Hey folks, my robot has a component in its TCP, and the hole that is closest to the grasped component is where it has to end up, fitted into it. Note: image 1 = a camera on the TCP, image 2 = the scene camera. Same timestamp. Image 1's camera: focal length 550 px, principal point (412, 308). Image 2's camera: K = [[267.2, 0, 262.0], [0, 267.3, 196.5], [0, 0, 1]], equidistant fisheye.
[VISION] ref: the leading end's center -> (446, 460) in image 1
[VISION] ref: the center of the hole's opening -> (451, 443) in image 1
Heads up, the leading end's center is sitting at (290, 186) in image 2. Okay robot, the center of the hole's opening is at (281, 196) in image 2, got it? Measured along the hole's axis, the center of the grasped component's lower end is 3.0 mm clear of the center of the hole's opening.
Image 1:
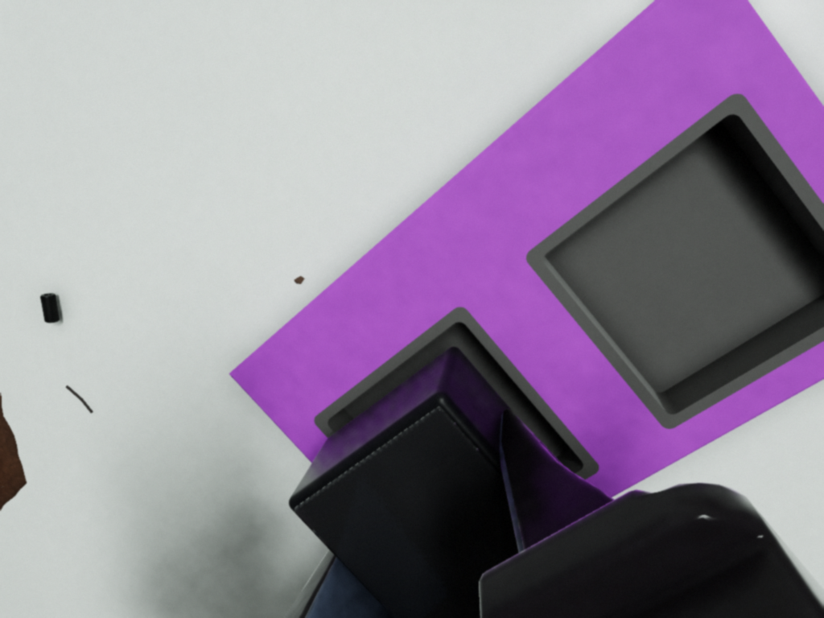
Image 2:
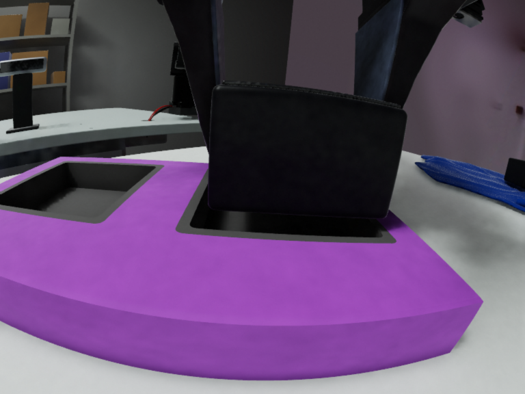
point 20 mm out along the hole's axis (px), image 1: (441, 487)
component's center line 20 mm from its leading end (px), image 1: (437, 506)
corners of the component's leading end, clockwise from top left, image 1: (325, 438), (455, 341), (576, 483), (438, 563)
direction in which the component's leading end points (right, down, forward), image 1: [0.17, -0.29, 0.94]
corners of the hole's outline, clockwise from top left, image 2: (214, 169), (330, 179), (385, 237), (188, 227)
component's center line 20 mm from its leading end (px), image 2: (297, 126)
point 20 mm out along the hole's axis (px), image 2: (288, 135)
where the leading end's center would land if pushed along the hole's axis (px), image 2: (288, 194)
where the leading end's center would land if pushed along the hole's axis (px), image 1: (447, 454)
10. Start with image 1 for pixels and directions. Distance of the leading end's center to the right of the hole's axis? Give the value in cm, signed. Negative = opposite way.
-0.02
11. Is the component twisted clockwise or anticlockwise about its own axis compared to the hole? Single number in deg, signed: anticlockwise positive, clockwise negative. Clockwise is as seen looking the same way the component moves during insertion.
0
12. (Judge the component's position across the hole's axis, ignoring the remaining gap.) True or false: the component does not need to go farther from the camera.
True
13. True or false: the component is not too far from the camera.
False
